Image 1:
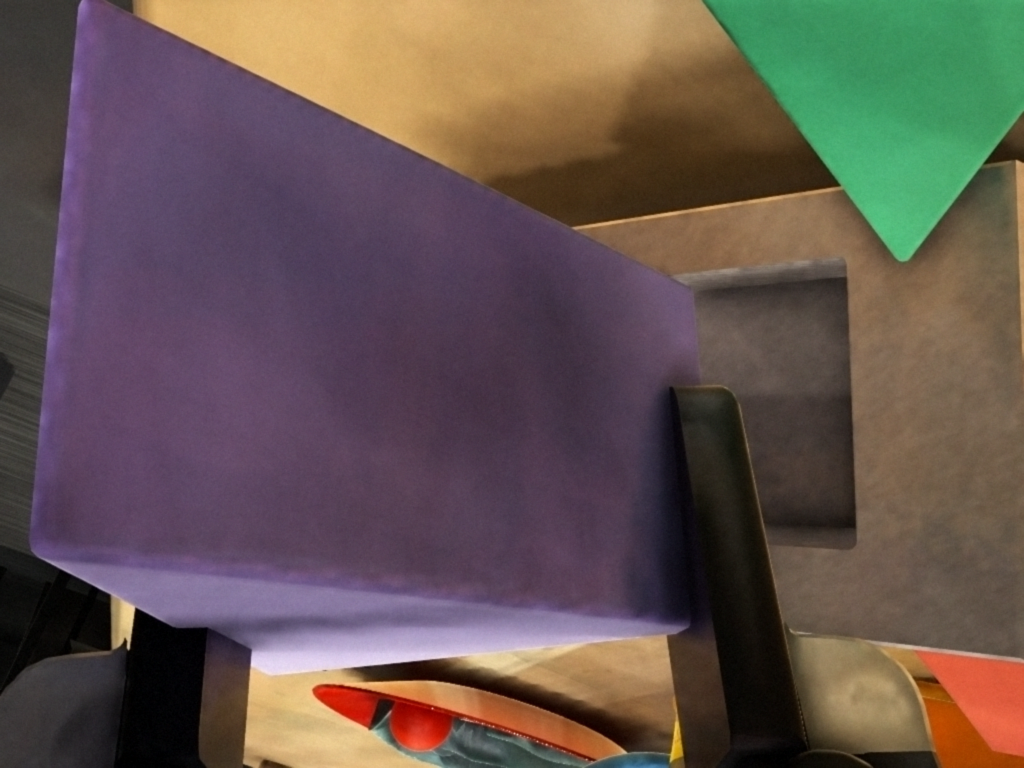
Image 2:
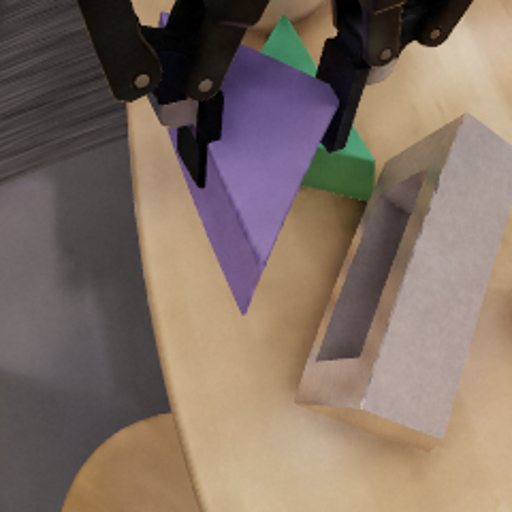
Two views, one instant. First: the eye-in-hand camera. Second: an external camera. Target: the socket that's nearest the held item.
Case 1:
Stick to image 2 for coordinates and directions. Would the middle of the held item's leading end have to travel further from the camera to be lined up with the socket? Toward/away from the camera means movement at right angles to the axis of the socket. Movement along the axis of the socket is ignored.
yes
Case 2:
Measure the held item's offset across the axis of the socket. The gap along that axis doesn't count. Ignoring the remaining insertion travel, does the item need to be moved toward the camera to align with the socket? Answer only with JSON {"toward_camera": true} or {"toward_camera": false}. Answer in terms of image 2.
{"toward_camera": false}
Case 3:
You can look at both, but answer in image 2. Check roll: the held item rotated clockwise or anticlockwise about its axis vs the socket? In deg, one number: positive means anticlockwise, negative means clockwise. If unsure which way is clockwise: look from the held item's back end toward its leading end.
+11
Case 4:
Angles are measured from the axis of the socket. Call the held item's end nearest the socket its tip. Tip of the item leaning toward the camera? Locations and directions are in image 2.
Yes
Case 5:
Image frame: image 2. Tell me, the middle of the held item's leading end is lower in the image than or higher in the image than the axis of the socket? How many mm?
higher, 7.0 mm
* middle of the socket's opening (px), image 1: (619, 407)
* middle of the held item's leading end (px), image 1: (459, 503)
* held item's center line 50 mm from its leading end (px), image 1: (101, 437)
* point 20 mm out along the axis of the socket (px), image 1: (536, 410)
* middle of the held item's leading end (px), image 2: (293, 199)
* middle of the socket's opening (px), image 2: (369, 264)
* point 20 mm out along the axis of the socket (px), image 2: (324, 240)
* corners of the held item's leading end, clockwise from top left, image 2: (346, 91), (245, 316), (264, 268), (315, 153)
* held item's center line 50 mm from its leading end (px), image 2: (162, 141)
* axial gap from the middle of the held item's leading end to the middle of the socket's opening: 39.0 mm
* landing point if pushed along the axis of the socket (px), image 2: (387, 252)
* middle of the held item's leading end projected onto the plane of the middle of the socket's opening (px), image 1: (636, 483)
